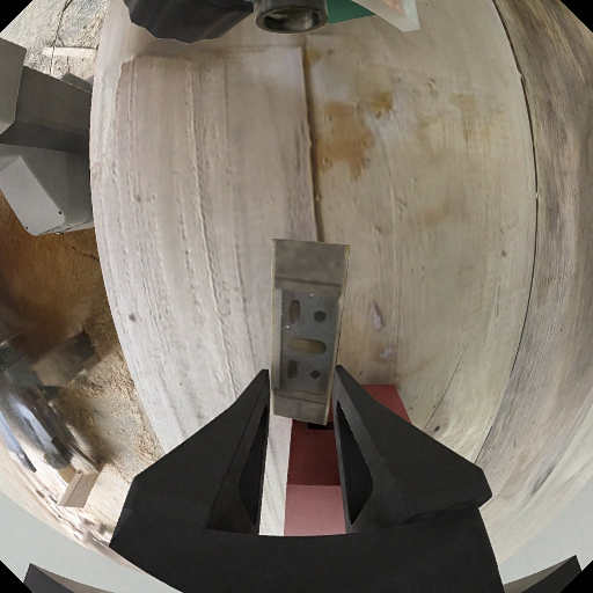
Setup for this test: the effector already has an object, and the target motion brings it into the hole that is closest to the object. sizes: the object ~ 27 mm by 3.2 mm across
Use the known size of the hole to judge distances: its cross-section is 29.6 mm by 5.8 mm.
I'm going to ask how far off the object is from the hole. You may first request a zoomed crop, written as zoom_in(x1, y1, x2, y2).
zoom_in(150, 180, 430, 460)
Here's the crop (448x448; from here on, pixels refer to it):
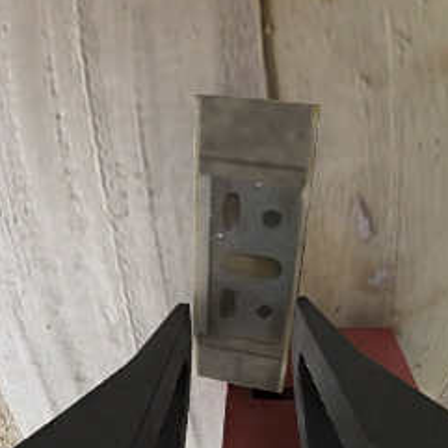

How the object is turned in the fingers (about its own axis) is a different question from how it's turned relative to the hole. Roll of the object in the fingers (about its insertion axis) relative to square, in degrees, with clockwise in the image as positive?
14.2°

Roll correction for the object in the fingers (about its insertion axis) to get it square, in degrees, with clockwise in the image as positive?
-14.2°

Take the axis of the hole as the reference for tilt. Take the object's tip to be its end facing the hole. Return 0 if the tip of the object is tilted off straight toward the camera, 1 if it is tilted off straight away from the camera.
1

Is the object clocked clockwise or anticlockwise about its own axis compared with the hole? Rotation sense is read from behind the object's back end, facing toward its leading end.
Clockwise

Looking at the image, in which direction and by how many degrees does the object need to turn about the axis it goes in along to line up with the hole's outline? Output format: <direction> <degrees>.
counterclockwise 11.5
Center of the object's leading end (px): [238, 381]
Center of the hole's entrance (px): [302, 393]
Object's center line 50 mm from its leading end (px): [248, 233]
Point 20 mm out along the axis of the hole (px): [312, 342]
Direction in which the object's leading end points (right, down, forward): [-0.05, 0.93, 0.36]
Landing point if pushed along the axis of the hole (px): [238, 384]
